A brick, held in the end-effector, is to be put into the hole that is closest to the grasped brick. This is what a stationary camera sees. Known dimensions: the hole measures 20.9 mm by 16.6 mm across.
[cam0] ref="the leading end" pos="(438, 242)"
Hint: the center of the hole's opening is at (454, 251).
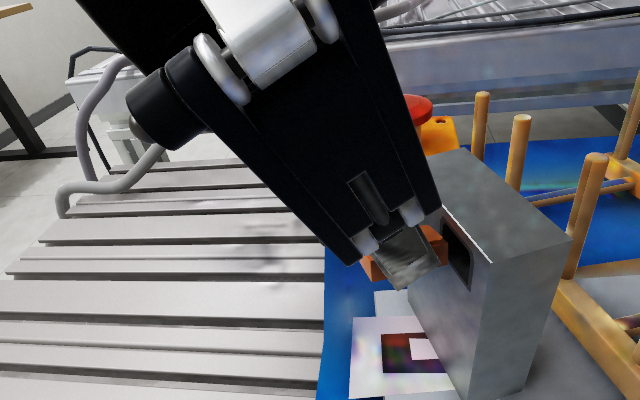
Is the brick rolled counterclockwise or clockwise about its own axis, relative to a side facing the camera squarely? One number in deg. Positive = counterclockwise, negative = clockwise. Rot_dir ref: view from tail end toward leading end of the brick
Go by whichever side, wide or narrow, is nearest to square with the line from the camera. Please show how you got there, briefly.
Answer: Across its leading end, its midline runs from (438, 230) to (438, 254)
Square to the camera, that would run from (435, 229) to (442, 256)
So it's rolled about 33° clockwise
=> -33
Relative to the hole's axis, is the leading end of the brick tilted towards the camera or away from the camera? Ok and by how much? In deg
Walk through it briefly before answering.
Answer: If it were straight, the brick would be seen about 69° from end-on
It's seen about 66° from end-on
Its tail end leans 69 - 66 = 3° towards the camera, so its leading end points away from the camera
=> Away, 3°
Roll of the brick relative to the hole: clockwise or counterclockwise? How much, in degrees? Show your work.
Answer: Across its leading end, its midline runs from (438, 230) to (438, 254)
Matched to the hole, that would run from (440, 232) to (437, 253)
So it's rolled about 14° counterclockwise
=> Counterclockwise, 14°
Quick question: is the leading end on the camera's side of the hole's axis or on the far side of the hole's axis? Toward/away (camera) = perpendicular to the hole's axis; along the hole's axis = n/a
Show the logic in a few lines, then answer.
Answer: Leading end at (438, 242), hole at (454, 251)
Gap along the axis ≈ 2.9 mm
Pushed straight in, it lands at (445, 240)
Its miss has a component of 5.4 px away from the camera
Scale that way ≈ 0.98 px/mm
Offset = 5.4 / 0.98 = 5.5 mm
=> Far side
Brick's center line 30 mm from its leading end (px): (368, 258)
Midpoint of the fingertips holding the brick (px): (402, 253)
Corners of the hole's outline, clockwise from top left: (443, 219), (471, 254), (467, 285), (441, 249)
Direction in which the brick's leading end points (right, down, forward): [0.97, -0.19, 0.14]
